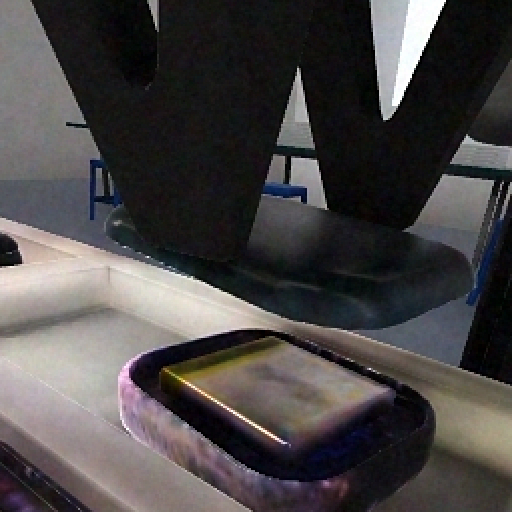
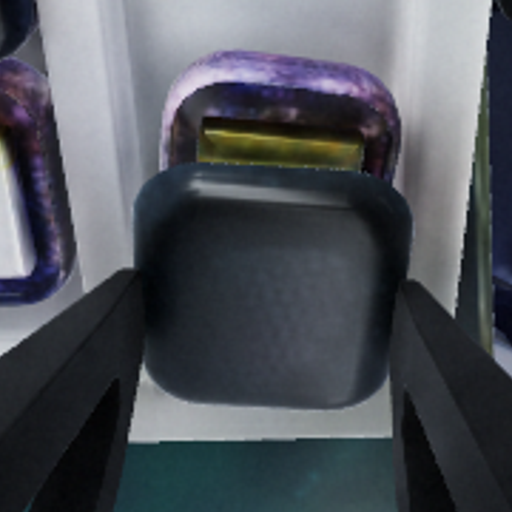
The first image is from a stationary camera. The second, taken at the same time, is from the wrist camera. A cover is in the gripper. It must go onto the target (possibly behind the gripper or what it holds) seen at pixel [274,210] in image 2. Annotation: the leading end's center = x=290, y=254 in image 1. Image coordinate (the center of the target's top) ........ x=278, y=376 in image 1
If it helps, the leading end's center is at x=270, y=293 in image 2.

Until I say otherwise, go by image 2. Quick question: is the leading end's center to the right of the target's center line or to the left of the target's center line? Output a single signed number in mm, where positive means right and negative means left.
0.1
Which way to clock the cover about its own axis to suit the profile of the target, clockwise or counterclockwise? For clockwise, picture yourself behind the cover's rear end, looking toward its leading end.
Clockwise
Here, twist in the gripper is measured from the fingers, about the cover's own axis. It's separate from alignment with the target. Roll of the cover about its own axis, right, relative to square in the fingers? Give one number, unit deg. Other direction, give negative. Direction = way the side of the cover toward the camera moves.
1
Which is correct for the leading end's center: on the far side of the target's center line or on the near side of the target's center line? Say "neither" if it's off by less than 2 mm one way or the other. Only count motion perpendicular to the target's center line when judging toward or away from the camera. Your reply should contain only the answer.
neither
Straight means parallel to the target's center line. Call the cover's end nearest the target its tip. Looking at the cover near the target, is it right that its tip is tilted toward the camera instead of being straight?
Yes
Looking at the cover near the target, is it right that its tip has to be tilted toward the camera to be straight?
No
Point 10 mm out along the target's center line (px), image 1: x=283, y=317
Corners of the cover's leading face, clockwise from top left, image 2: x=127, y=156, x=423, y=172, x=386, y=404, x=142, y=392
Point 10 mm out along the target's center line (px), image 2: x=271, y=250
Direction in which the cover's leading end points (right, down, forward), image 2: [0.01, -0.50, 0.87]
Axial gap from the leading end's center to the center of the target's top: 19.4 mm
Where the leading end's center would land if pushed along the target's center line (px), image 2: x=275, y=211
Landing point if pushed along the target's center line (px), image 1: x=279, y=376
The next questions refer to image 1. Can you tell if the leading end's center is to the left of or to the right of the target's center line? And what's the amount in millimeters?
Right, 0.1 mm
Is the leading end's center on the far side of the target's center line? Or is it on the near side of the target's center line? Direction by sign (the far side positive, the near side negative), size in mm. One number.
0.1
